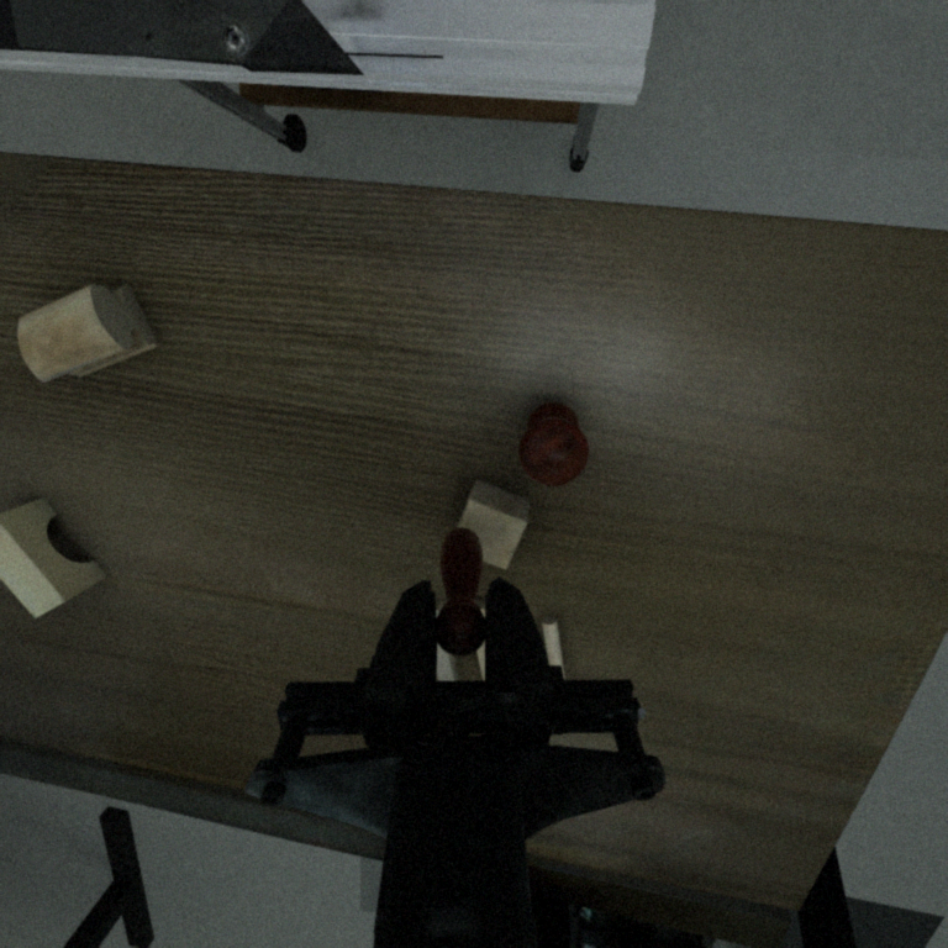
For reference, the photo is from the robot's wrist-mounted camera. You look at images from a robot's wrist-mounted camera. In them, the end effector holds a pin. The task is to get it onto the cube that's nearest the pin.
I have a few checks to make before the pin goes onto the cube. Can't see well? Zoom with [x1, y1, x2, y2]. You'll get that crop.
[400, 460, 590, 650]
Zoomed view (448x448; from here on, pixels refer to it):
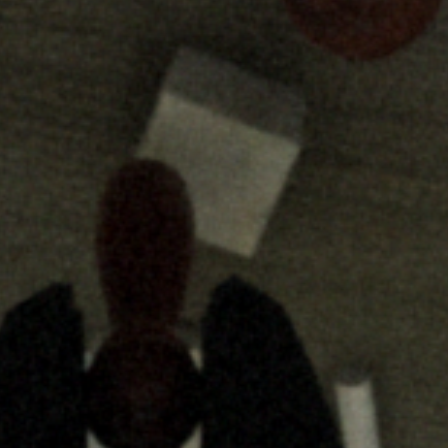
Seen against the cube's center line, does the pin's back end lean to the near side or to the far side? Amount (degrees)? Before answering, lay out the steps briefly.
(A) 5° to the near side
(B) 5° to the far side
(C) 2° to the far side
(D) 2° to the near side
If it were straight, the pin would be seen about 29° from end-on
It's seen about 27° from end-on
Its back end leans 29 - 27 = 2° to the near side, so its leading end points to the far side
=> D
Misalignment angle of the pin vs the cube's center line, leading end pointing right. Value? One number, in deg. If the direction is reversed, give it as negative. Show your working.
Leading end at (145, 195)
50 mm back along its center line: (143, 342)
If it were straight, that would be at (93, 340)
The difference has a component of 48.5 px right
At about 6.37 px/mm, that's 48.5 / 6.37 = 7.6 mm
Its back end leans asin(7.6 / 50) = 9° that way, so its leading end points left
=> -9
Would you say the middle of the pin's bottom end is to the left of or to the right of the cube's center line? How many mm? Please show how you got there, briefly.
Leading end at (145, 195), cube at (207, 178)
Gap along the axis ≈ 9.4 mm
Pushed straight on, it lands at (153, 174)
Its miss has a component of 52.9 px left
Scale that way ≈ 4.9 px/mm
Offset = 52.9 / 4.9 = 10.8 mm
=> 10.8 mm left
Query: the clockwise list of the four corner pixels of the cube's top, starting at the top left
(163, 91), (302, 146), (250, 261), (117, 208)
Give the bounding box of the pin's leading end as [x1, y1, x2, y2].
[102, 156, 188, 233]
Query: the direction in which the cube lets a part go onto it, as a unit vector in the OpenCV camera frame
[0.14, -0.32, 0.94]
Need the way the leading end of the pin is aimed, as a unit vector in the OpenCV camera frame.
[-0.02, -0.33, 0.94]
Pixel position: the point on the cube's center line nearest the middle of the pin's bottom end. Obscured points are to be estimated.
(202, 199)
